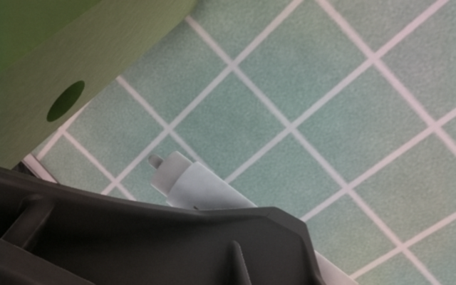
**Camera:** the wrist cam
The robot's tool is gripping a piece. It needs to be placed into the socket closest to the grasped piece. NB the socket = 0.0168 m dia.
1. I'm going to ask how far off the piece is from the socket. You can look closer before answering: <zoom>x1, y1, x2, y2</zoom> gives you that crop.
<zoom>0, 0, 250, 250</zoom>
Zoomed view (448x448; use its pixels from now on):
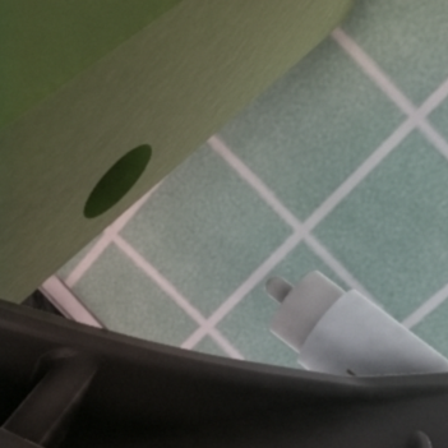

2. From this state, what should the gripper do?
Swing the piece's rear end 11° away from the viewer, pivoting on its leading end. Shift the piece 3 mm toward the bottom of the picture and 2 mm away from the viewer. Then push it straight in.

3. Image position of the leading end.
x=267, y=280

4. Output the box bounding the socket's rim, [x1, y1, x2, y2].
[83, 144, 151, 218]

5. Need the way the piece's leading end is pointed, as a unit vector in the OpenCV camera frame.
[-0.79, -0.58, 0.17]

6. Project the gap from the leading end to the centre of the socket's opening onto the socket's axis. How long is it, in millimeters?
31 mm

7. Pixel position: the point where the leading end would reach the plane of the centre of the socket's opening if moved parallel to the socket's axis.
x=127, y=166

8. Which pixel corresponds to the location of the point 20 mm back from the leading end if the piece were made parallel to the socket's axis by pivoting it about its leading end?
x=357, y=352
